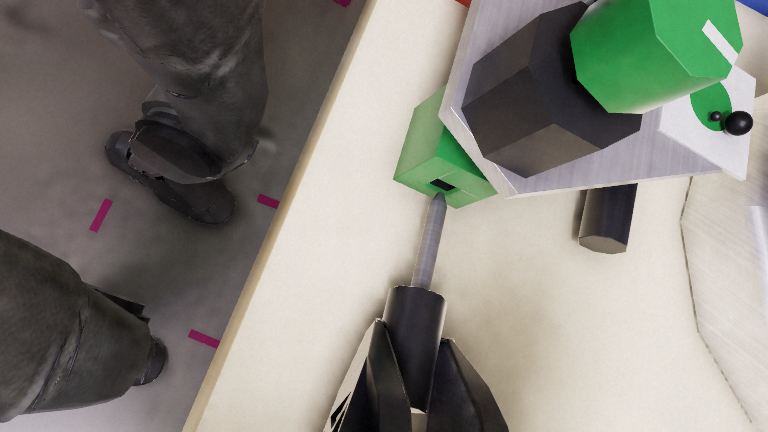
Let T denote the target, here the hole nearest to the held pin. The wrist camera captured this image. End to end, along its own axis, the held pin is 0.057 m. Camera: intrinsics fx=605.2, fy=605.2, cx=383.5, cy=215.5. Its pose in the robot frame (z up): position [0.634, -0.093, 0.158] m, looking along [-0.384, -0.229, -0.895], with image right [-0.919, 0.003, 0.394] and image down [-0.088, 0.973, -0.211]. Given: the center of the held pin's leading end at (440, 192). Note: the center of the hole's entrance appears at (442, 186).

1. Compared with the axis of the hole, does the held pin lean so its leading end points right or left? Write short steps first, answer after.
Leading end at (440, 192)
30 mm back along its center line: (418, 297)
If it were straight, that would be at (410, 297)
The difference has a component of 7.4 px right
At about 3.94 px/mm, that's 7.4 / 3.94 = 1.9 mm
Its rear end leans asin(1.9 / 30) = 4° that way, so its leading end points left
Answer: Left

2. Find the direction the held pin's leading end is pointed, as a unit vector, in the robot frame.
[-0.27, -0.96, -0.06]

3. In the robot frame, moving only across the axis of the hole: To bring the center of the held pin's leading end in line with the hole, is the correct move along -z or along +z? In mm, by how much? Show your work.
Move right ≈ -0.1 mm, along [-0.87, 0.29, 0.39]
Move to the far side ≈ 0.1 mm, along [-0.38, 0.10, -0.92]
z: -0.1 × 0.39 + 0.1 × -0.92 = -0.1 mm
Answer: 0.1 mm -z

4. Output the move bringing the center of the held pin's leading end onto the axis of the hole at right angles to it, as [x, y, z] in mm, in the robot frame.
[0.0, 0.0, -0.1]

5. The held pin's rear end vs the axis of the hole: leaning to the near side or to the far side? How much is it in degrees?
3 degrees to the near side

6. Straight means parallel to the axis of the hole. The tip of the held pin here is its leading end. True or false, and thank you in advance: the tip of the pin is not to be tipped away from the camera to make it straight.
True

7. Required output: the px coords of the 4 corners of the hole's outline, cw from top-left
(427, 184), (438, 179), (457, 188), (446, 193)

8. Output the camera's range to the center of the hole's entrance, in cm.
16.6 cm

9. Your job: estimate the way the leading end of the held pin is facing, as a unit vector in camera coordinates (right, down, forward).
[0.23, -0.90, 0.37]

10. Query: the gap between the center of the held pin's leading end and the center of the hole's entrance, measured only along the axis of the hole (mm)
2.0

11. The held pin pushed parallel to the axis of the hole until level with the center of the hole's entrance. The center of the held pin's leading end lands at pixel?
(442, 186)

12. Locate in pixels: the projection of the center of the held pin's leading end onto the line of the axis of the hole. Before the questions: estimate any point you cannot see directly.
(440, 192)
